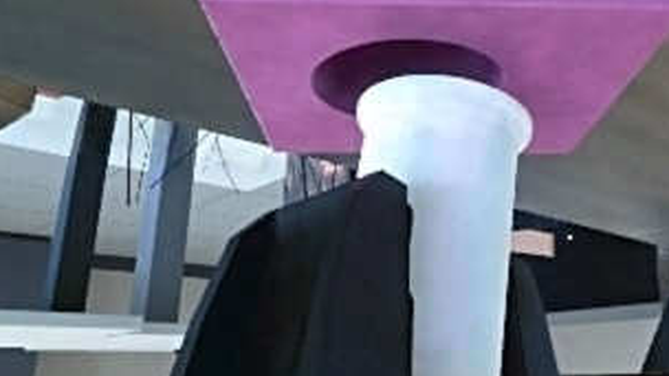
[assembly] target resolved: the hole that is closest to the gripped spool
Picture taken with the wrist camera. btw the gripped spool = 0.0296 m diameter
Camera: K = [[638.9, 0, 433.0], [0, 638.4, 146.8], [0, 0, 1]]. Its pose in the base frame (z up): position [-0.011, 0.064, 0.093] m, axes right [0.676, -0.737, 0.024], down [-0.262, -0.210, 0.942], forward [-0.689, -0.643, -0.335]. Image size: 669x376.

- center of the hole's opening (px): [408, 86]
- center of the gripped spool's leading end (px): [444, 119]
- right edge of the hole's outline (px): [504, 84]
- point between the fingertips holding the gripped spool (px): [408, 239]
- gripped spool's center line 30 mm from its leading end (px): [420, 295]
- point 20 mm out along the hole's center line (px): [409, 199]
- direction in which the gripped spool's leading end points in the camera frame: [0.12, -0.90, 0.41]
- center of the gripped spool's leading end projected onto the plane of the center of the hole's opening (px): [443, 88]
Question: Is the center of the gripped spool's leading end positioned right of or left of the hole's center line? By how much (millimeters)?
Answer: right, 6.0 mm
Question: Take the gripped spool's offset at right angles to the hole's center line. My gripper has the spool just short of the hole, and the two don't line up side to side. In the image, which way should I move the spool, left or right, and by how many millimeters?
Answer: Left, 6.0 mm
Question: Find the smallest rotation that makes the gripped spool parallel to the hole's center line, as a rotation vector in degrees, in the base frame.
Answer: [9, 2, 0]
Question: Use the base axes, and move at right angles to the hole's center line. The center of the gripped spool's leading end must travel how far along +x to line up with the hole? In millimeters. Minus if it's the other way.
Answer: -3.4
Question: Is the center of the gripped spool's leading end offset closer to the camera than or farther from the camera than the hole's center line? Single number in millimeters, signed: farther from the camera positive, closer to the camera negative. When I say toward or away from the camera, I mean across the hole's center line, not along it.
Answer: 0.9
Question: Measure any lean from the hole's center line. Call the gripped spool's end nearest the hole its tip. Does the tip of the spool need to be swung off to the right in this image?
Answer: No.
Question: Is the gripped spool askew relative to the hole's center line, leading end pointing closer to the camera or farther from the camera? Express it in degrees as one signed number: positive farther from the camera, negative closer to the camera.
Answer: 5
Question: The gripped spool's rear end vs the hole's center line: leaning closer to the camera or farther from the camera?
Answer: closer
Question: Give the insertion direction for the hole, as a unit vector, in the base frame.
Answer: [0.00, 0.00, -1.00]
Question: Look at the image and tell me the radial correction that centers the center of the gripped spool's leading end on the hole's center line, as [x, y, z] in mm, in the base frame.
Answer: [-3.4, 5.0, 0.0]
